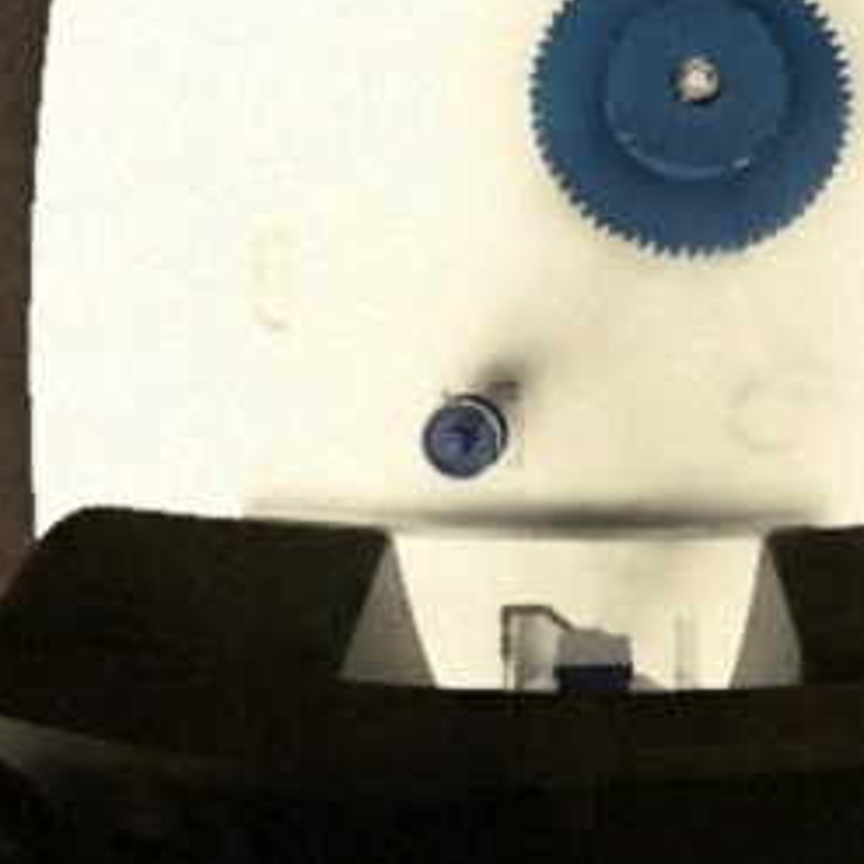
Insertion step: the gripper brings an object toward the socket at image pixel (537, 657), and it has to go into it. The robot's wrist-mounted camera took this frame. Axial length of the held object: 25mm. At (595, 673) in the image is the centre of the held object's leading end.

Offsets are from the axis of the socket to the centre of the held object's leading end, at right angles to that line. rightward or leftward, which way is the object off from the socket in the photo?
rightward
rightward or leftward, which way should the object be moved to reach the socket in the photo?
leftward
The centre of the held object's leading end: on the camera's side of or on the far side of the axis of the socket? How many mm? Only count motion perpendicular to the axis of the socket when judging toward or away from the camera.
camera's side, 5.2 mm
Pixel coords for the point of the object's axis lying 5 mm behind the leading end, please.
(595, 682)
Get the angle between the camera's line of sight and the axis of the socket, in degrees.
21 degrees
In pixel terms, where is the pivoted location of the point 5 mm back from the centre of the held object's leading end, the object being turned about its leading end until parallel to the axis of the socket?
(594, 683)
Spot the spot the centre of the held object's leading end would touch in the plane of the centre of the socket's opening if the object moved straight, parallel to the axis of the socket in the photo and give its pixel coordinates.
(596, 640)
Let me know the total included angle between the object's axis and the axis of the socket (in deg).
2 degrees
